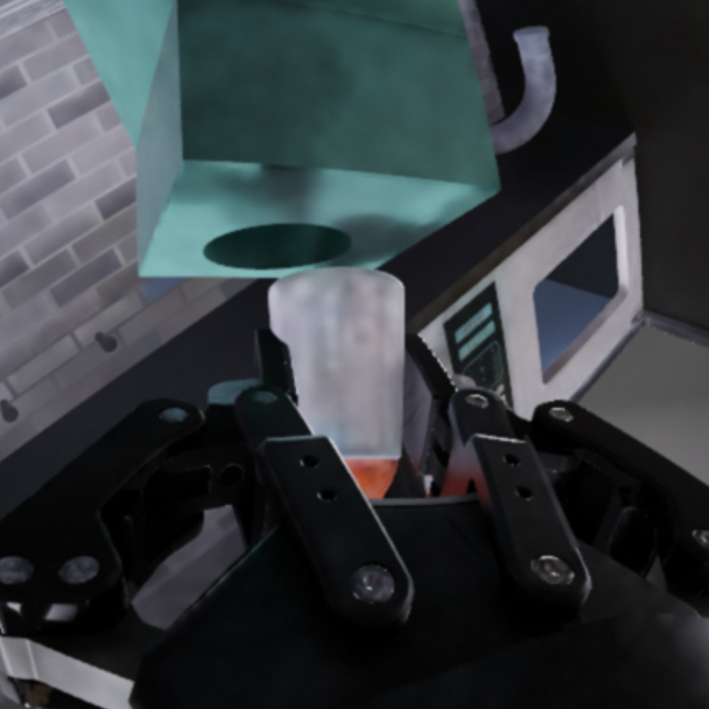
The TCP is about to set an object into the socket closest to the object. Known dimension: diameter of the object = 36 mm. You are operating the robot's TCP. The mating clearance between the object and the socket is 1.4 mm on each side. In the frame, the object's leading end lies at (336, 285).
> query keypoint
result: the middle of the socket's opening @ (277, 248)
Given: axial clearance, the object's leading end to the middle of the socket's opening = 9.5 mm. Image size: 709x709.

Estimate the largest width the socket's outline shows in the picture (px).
149 px
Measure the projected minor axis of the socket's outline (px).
45 px
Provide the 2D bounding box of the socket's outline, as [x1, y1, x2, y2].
[203, 223, 351, 269]
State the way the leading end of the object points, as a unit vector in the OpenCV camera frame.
[0.01, -0.99, 0.12]
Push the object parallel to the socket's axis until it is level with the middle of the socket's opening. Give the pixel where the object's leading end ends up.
(332, 250)
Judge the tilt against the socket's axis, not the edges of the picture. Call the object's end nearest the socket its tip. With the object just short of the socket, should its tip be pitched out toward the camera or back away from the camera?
Out toward the camera
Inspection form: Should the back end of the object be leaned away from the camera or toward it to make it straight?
The back end should be leaned 2° away from the camera.
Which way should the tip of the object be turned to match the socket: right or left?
Left
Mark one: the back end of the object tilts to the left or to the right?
left
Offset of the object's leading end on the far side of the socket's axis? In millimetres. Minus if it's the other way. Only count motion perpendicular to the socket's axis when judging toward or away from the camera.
5.3
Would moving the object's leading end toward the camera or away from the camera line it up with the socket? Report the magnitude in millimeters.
toward, 5.3 mm
